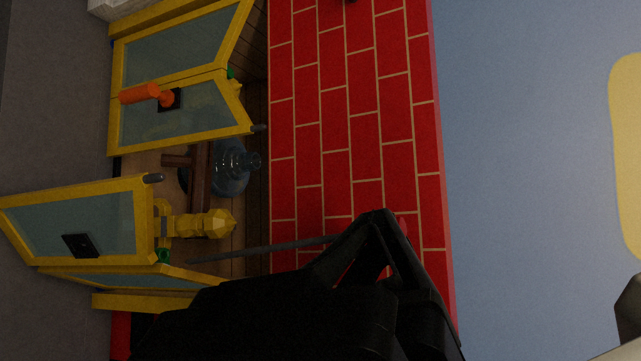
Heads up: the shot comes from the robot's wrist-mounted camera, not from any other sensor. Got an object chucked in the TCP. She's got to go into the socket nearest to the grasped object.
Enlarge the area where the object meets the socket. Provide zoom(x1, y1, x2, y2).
zoom(140, 210, 240, 310)
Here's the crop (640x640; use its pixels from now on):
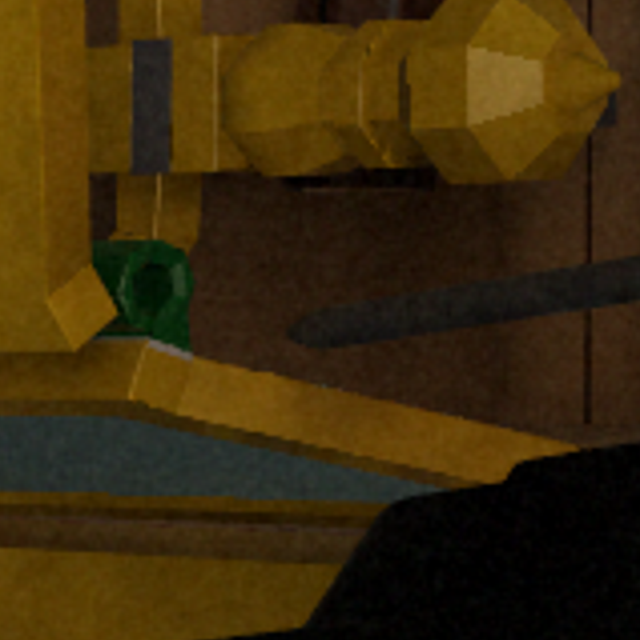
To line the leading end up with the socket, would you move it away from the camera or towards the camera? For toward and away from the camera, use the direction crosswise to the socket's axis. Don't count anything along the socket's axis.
towards
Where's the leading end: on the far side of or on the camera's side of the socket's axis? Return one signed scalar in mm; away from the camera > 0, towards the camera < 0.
2.3
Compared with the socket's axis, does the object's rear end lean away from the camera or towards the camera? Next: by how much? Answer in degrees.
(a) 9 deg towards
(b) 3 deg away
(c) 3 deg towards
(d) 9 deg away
c
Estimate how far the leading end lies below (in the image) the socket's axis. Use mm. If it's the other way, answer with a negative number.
4.6
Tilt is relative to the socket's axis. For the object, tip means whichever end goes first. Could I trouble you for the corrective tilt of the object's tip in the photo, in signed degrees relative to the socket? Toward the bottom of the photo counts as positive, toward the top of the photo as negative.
-6°
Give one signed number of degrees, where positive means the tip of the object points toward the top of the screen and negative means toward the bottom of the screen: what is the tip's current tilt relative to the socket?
-6
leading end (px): (292, 333)
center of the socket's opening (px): (158, 286)
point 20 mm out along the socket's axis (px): (309, 284)
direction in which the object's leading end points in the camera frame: [-0.86, 0.21, 0.47]
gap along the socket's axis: 15.7 mm
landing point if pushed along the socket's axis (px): (174, 333)
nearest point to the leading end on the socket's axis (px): (276, 284)
